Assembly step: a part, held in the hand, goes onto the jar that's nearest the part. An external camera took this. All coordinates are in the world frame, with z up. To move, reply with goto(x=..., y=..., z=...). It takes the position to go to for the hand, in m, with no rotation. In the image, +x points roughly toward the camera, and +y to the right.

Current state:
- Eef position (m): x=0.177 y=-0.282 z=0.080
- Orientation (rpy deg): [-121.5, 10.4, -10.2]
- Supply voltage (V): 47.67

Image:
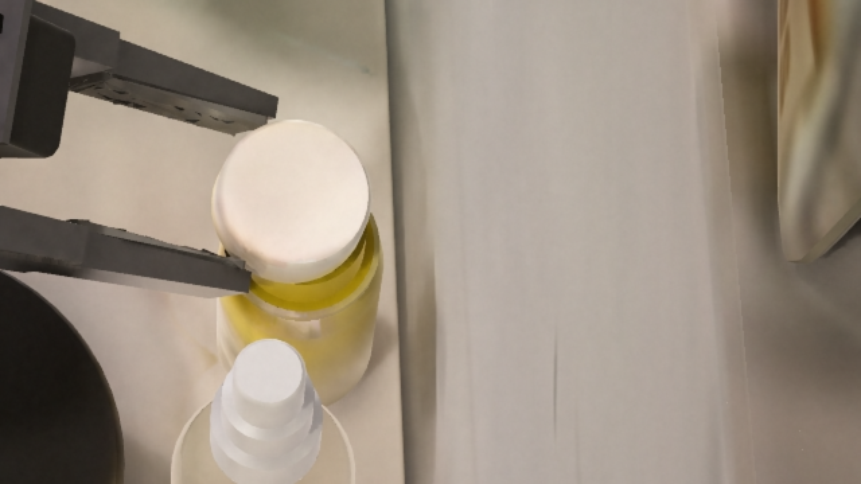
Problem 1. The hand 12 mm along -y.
goto(x=0.177, y=-0.294, z=0.080)
